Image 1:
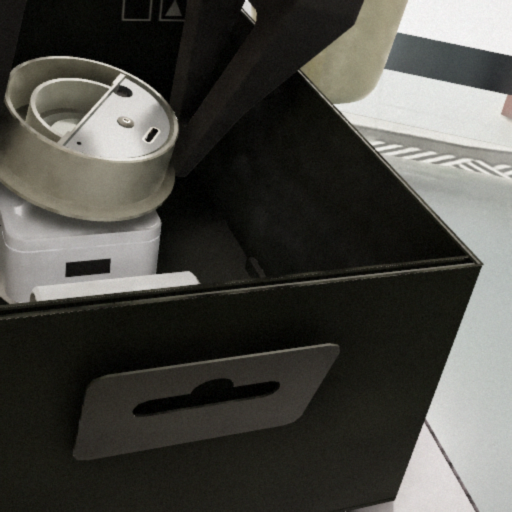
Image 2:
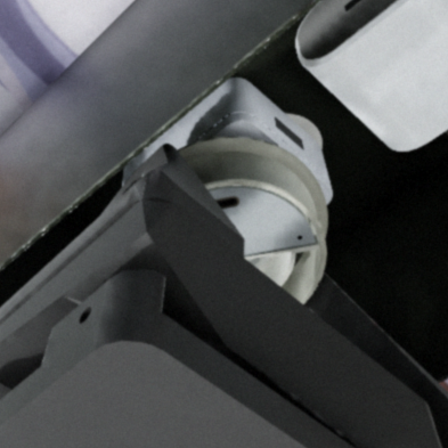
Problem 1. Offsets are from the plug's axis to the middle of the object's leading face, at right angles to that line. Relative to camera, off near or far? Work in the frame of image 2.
Near
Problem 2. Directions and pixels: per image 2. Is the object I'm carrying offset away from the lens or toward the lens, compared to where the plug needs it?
It's offset toward the lens.
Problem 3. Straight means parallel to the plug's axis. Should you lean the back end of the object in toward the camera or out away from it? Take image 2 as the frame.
away
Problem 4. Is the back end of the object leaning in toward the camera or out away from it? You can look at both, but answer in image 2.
toward
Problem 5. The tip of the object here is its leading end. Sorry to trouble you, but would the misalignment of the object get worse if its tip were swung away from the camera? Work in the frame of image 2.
Yes
